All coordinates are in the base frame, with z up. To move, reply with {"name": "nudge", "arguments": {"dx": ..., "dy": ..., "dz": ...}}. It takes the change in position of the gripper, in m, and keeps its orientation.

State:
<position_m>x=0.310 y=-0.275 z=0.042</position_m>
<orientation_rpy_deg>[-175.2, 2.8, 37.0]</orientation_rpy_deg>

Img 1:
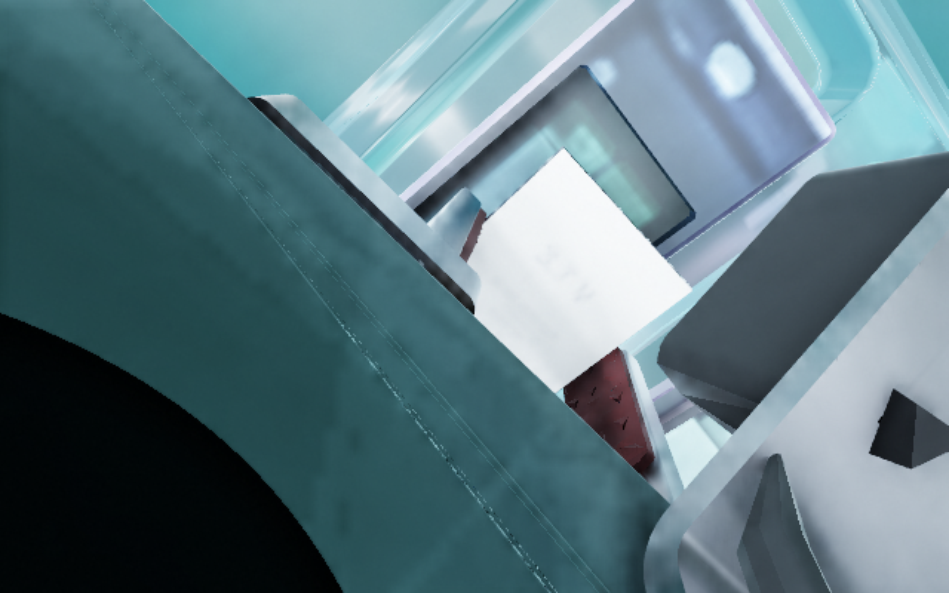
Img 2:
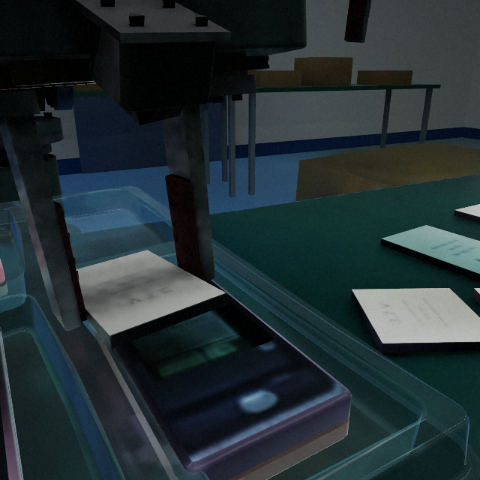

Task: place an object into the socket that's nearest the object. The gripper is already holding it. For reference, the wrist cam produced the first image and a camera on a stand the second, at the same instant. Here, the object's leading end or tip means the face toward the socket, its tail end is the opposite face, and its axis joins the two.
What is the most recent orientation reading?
[-175.2, 2.8, 37.0]

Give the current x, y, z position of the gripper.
x=0.310 y=-0.275 z=0.042

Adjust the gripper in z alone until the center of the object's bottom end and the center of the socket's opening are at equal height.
{"name": "nudge", "arguments": {"dx": 0.000, "dy": 0.000, "dz": -0.006}}
